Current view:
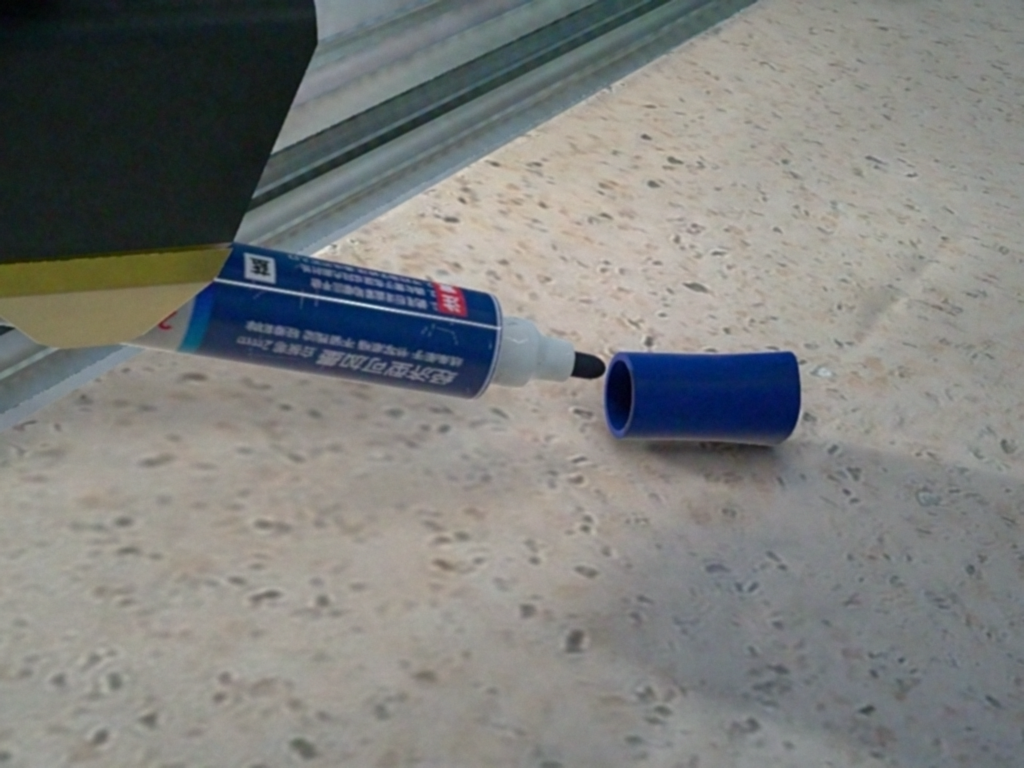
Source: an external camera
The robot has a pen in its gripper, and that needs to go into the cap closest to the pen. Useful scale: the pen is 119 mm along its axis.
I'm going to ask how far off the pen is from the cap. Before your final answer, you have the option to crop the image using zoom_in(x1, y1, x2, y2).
zoom_in(460, 230, 730, 500)
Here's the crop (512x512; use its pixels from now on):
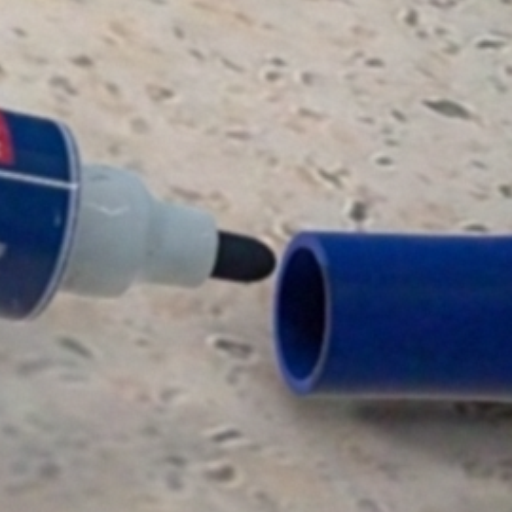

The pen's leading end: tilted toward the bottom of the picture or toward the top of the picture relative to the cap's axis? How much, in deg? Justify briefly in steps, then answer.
Leading end at [275, 265]
20 mm back along its center line: [78, 229]
If it were straight, that would be at [68, 259]
The difference has a component of 30.3 px toward the top of the picture
At about 11.12 px/mm, that's 30.3 / 11.12 = 2.7 mm
Its rear end leans asin(2.7 / 20) = 8° that way, so its leading end points toward the bottom of the picture
Answer: 8 degrees down

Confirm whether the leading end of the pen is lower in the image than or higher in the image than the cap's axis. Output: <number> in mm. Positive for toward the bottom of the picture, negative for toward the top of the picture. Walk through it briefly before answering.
Leading end at [275, 265], cap at [301, 313]
Gap along the axis ≈ 3.6 mm
Pushed straight in, it lands at [311, 266]
Its miss has a component of 47.6 px toward the top of the picture
Scale that way ≈ 10.79 px/mm
Offset = 47.6 / 10.79 = 4.4 mm
Answer: -4.4

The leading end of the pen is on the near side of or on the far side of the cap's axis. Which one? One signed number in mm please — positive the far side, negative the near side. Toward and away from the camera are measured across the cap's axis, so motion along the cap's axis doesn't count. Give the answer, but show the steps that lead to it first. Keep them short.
Leading end at [275, 265], cap at [301, 313]
Gap along the axis ≈ 3.6 mm
Pushed straight in, it lands at [311, 266]
Its miss has a component of 9.6 px to the near side
Scale that way ≈ 3.93 px/mm
Offset = 9.6 / 3.93 = 2.4 mm
Answer: -2.4

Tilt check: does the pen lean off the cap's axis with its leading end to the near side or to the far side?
far side

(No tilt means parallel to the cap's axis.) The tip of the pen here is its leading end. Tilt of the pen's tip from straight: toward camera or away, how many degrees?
Away, 6°

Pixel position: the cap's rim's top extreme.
[302, 246]

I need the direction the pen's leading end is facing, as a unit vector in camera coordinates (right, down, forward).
[0.91, 0.16, 0.39]

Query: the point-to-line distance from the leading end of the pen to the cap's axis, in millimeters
5.1
